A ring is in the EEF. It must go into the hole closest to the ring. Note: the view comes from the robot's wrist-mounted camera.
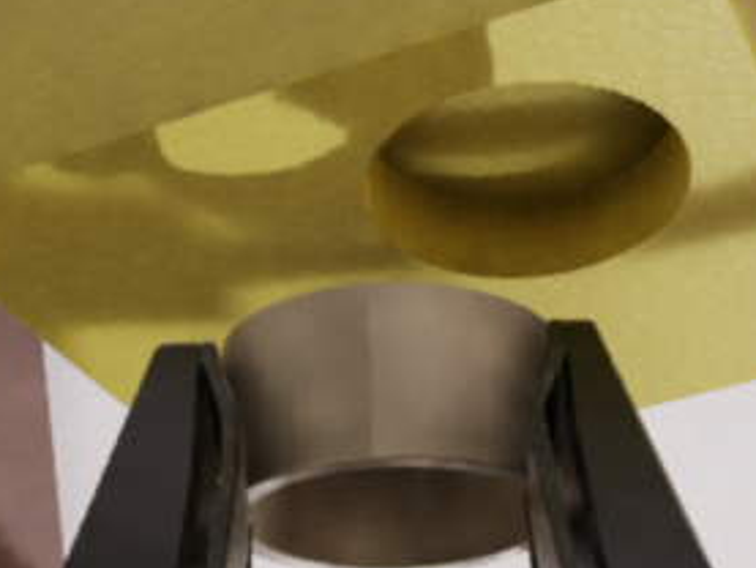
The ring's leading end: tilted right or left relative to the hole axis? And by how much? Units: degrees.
2 degrees right
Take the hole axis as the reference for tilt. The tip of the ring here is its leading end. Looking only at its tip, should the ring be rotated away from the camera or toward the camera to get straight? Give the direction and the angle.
Away from the camera, 6°
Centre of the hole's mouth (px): (527, 187)
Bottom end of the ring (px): (392, 358)
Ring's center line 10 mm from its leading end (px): (395, 482)
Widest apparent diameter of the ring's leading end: 339 px
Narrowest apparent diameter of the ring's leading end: 140 px
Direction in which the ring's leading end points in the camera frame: [-0.05, -0.92, 0.39]
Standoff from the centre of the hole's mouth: 14.9 mm
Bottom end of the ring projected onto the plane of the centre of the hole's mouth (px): (384, 197)
